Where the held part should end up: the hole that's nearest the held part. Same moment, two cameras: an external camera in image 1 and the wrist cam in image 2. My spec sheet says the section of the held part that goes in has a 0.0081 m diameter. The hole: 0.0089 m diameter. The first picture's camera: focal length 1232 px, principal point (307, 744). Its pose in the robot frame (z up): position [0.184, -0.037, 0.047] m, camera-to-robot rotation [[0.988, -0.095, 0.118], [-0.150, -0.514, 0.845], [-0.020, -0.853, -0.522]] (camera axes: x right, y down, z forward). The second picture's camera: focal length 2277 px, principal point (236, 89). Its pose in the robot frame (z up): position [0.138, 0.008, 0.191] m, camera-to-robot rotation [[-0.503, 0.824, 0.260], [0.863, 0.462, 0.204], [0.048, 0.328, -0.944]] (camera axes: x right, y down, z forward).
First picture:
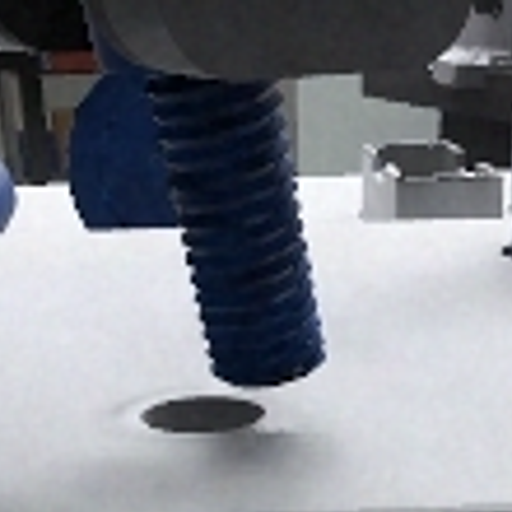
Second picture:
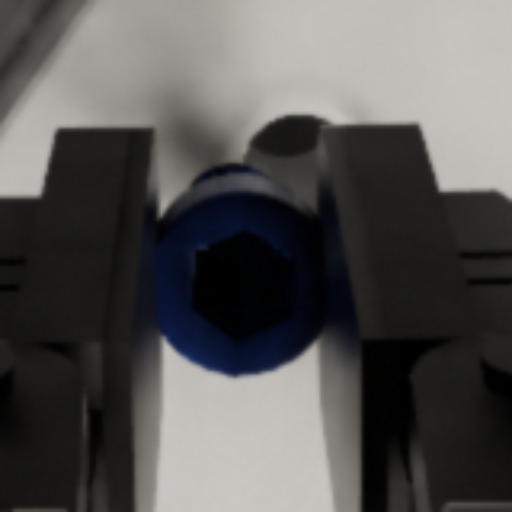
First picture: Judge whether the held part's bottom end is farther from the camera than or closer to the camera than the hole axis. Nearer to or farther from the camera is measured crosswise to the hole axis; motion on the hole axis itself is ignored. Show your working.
The first picture: leading end at (269, 365), hole at (202, 412)
The second picture: leading end at (232, 213), hole at (298, 167)
Let g be the gap along the axis, d the offset away from the first picture's camera, and s the offset to the right in the first picture
s ≈ 5.0 mm
In the first picture it looks 3.0 mm out along the axis: 0.96 g + 0.28 d - 0.01 s = 3.0
In the second picture it looks -5.9 mm across the axis (right is positive): 0.69 d - 0.73 s = -5.9
Solving: g = 4.1 mm, d = -3.3 mm
=> Closer
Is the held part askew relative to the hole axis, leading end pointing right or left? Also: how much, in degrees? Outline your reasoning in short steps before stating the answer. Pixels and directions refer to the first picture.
Leading end at (269, 365)
10 mm back along its center line: (239, 218)
If it were straight, that would be at (263, 210)
The difference has a component of 24.9 px left
At about 15.36 px/mm, that's 24.9 / 15.36 = 1.6 mm
Its back end leans asin(1.6 / 10) = 9° that way, so its leading end points right
=> Right, 9 degrees
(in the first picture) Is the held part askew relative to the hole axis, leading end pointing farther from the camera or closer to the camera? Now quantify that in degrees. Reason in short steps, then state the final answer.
If it were straight, the held part would be seen about 76° from end-on
It's seen about 67° from end-on
Its back end leans 76 - 67 = 9° closer to the camera, so its leading end points farther from the camera
=> Farther, 9 degrees
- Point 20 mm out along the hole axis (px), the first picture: (182, 108)
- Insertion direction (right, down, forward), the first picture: [0.02, 0.85, 0.52]
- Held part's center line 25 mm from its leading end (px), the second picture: (240, 276)
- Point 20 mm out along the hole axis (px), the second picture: (319, 267)
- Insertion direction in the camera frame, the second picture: [-0.05, -0.33, 0.94]
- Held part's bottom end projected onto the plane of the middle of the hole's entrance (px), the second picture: (230, 194)
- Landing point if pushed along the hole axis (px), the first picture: (271, 423)
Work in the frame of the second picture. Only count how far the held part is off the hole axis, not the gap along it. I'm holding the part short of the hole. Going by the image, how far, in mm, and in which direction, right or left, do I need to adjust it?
5.8 mm, right
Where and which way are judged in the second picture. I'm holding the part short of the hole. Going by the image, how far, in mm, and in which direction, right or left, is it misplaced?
5.8 mm, left
